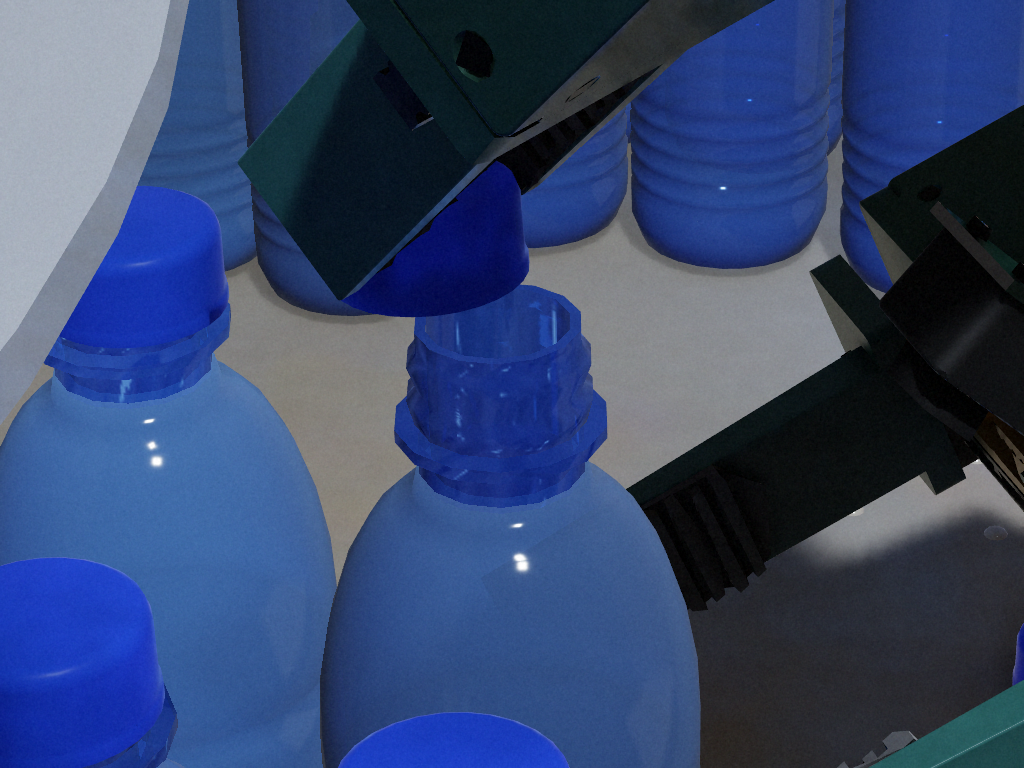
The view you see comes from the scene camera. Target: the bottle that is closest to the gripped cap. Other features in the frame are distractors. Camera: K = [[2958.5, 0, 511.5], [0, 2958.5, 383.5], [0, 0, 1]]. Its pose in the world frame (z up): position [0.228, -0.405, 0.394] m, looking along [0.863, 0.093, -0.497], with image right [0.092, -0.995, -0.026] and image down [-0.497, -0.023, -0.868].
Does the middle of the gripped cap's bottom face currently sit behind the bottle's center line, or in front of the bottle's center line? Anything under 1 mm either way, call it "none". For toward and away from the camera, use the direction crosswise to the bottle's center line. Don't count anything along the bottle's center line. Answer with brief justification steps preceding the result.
Leading end at (429, 272), bottle at (497, 322)
Gap along the axis ≈ 2.8 mm
Pushed straight on, it lands at (430, 289)
Its miss has a component of 35.2 px away from the viewer
Scale that way ≈ 3.28 px/mm
Offset = 35.2 / 3.28 = 10.7 mm
Final answer: behind

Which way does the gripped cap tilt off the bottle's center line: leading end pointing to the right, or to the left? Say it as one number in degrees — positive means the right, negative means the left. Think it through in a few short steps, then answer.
Leading end at (429, 272)
10 mm back along its center line: (423, 209)
If it were straight, that would be at (427, 210)
The difference has a component of 3.7 px to the left
At about 6.95 px/mm, that's 3.7 / 6.95 = 0.5 mm
Its back end leans asin(0.5 / 10) = 3° that way, so its leading end points to the right
Final answer: 3

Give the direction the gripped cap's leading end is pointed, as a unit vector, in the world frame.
[-0.03, -0.06, -1.00]

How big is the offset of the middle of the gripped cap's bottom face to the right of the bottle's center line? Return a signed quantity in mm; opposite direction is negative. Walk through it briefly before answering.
Leading end at (429, 272), bottle at (497, 322)
Gap along the axis ≈ 2.8 mm
Pushed straight on, it lands at (430, 289)
Its miss has a component of 65.7 px to the left
Scale that way ≈ 6.92 px/mm
Offset = 65.7 / 6.92 = 9.5 mm
Final answer: -9.5

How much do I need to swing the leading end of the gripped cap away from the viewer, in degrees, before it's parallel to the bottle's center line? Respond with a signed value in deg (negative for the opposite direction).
2

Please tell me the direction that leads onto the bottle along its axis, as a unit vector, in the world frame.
[0.00, 0.00, -1.00]

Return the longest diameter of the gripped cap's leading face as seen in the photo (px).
199 px

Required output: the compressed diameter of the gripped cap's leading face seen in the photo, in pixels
85 px

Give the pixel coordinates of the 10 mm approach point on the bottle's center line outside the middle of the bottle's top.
(495, 260)
